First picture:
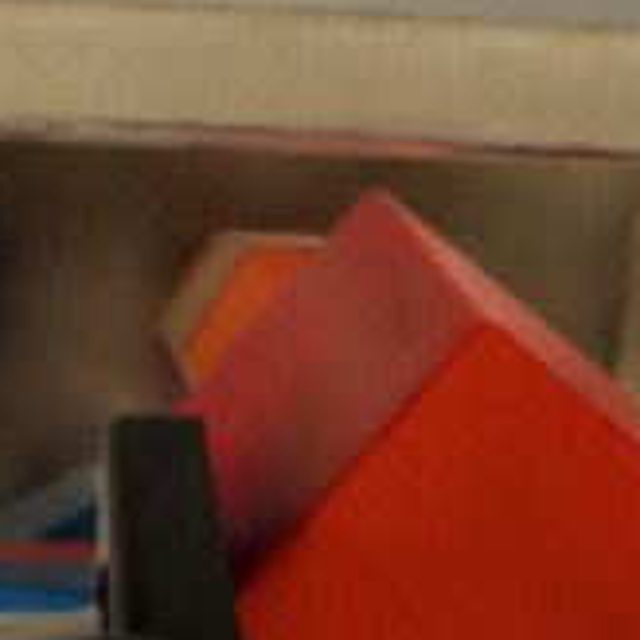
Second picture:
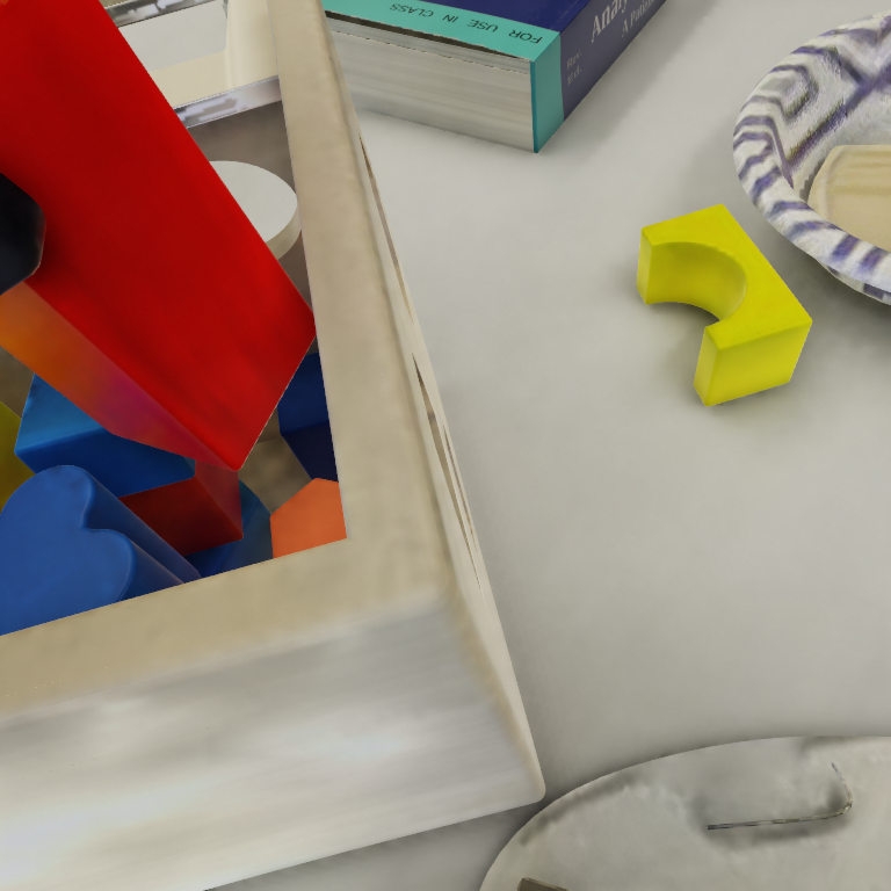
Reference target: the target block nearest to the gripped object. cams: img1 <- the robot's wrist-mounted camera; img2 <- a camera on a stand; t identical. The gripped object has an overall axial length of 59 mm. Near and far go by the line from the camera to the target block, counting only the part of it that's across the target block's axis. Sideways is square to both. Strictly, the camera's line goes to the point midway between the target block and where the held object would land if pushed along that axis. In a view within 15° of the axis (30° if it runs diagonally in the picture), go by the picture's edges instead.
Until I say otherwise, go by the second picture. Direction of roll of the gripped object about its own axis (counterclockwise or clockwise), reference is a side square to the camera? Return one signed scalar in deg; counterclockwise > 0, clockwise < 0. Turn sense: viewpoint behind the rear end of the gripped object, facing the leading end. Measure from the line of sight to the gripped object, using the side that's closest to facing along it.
24
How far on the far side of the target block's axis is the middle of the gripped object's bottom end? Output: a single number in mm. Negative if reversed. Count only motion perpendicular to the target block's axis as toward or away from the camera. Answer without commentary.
0.2
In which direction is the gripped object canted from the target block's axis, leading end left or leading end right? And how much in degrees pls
7° right
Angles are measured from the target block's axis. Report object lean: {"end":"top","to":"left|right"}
{"end":"top","to":"left"}
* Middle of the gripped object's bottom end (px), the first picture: (385, 408)
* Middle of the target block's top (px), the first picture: (310, 357)
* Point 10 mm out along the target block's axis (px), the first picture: (322, 365)
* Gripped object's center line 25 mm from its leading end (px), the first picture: (429, 483)
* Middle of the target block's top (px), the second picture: (321, 526)
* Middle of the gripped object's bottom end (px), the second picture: (218, 380)
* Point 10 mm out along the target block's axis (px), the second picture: (306, 506)
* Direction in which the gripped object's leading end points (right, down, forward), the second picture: [0.30, 0.50, 0.81]
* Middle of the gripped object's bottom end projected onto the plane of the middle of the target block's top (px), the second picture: (321, 525)
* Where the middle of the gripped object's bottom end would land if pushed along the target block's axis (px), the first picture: (308, 356)
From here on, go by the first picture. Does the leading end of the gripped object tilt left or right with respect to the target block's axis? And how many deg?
1° right
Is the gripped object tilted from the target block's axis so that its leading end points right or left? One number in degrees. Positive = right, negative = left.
1
